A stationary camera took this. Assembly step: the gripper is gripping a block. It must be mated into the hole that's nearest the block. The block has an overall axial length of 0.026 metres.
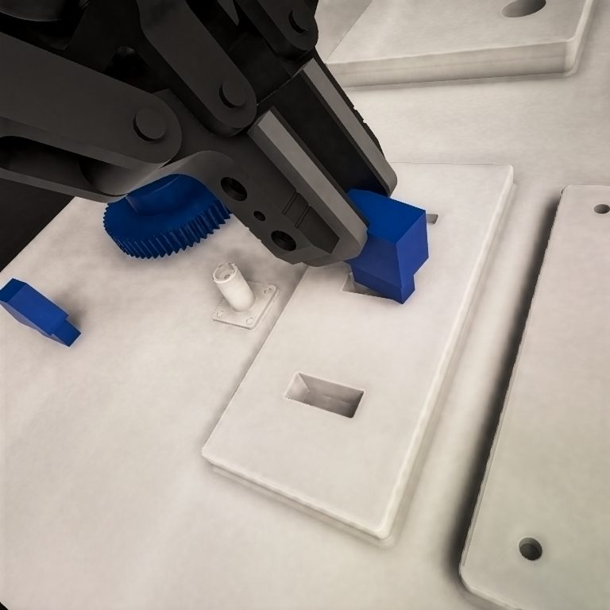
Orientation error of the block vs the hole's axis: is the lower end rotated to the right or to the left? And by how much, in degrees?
left, 4°
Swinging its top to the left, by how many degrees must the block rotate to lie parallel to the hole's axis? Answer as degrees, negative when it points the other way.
+4
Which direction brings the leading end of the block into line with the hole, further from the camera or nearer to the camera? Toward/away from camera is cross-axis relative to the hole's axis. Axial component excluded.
further
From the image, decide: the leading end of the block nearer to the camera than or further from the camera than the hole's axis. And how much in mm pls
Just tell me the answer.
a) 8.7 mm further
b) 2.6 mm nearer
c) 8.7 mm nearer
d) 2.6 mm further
b
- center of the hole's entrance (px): (376, 281)
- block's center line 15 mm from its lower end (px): (379, 245)
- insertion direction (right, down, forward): [0.31, 0.62, 0.72]
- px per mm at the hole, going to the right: 3.5
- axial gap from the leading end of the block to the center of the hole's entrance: 1.2 mm
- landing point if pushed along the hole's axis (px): (386, 285)
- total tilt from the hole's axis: 4°
